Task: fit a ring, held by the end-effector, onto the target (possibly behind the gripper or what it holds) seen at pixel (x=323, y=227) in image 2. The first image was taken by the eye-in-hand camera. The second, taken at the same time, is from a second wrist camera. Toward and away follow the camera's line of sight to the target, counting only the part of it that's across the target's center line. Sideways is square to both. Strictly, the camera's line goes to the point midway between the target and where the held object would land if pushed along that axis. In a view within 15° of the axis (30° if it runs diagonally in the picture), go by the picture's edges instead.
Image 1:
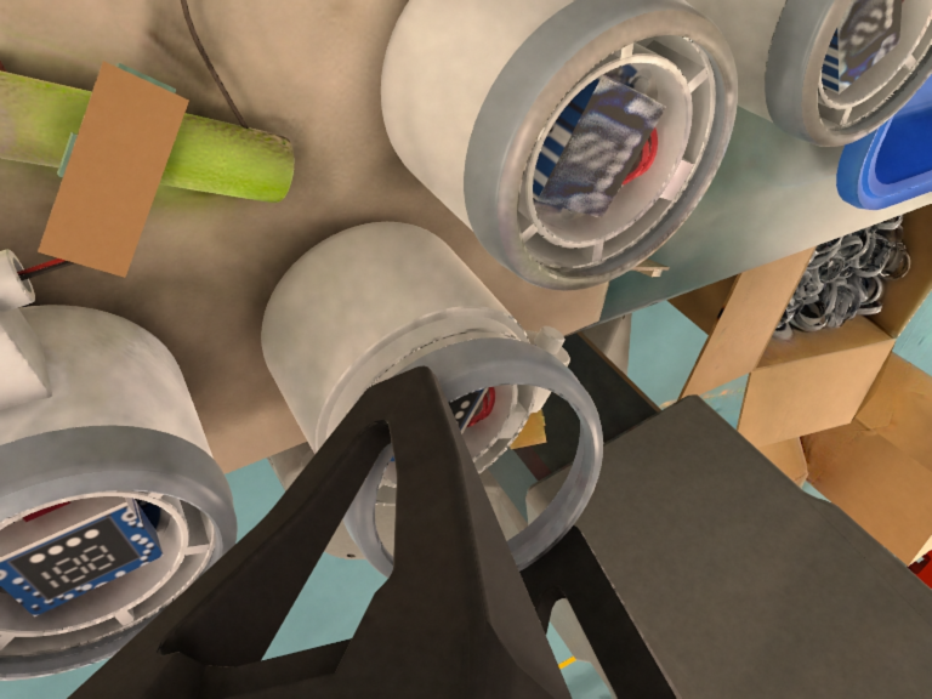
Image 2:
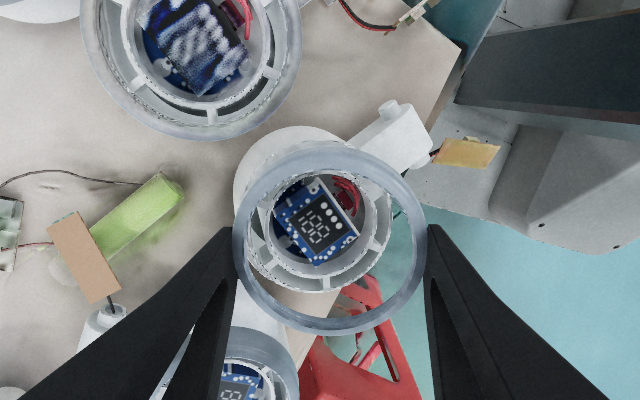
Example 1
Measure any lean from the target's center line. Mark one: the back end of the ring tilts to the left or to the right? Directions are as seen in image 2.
left
